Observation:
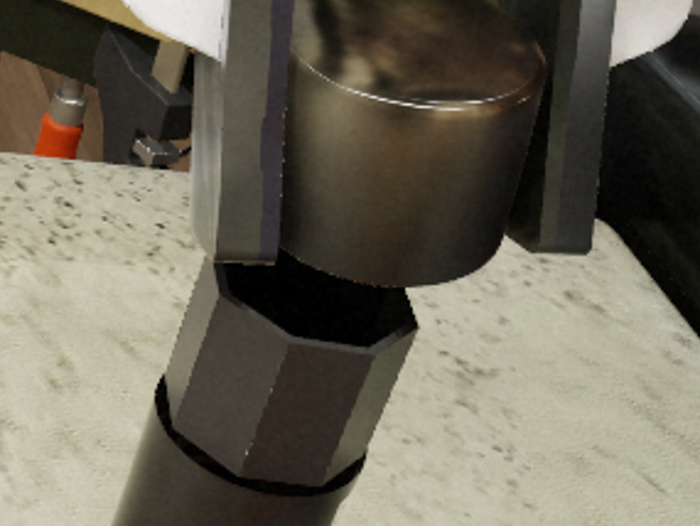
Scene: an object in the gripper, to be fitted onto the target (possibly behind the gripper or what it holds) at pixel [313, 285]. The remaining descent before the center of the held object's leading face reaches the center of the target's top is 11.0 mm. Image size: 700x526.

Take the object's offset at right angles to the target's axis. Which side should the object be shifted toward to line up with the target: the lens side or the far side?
the lens side
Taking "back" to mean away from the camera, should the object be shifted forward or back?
forward
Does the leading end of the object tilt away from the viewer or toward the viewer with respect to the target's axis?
away
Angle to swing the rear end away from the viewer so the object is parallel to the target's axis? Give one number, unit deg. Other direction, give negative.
6
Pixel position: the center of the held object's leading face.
[375, 206]
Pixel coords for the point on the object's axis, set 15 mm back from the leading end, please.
[397, 107]
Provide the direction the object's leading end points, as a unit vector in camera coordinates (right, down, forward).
[-0.19, 0.80, 0.57]
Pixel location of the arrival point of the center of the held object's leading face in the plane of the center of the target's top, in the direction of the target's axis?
[348, 275]
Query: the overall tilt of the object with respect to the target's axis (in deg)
10
